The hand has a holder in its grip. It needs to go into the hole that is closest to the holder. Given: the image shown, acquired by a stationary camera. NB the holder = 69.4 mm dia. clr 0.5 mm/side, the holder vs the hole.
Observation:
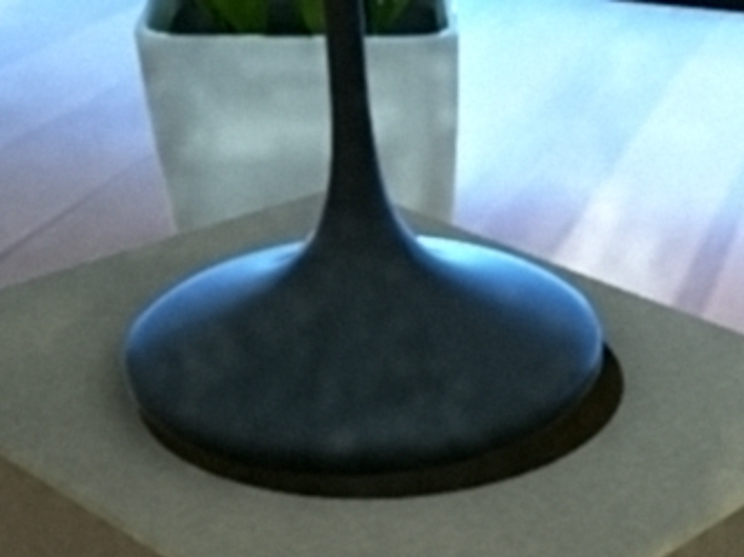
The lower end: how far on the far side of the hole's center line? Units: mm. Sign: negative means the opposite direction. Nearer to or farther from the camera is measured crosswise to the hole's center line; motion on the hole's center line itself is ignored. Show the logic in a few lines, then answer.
Lower end at (370, 358), hole at (386, 376)
Gap along the axis ≈ 1.0 mm
Pushed straight in, it lands at (370, 364)
Its miss has a component of 12.8 px away from the camera
Scale that way ≈ 2.99 px/mm
Offset = 12.8 / 2.99 = 4.3 mm
=> 4.3
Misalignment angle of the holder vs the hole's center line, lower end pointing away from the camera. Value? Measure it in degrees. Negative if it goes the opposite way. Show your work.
Lower end at (370, 358)
30 mm back along its center line: (354, 164)
If it were straight, that would be at (357, 162)
The difference has a component of 1.3 px toward the camera
At about 2.38 px/mm, that's 1.3 / 2.38 = 0.5 mm
Its back end leans asin(0.5 / 30) = 1° that way, so its lower end points away from the camera
=> 1
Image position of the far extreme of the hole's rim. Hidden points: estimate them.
(379, 282)
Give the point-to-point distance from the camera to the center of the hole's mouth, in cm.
22.4 cm
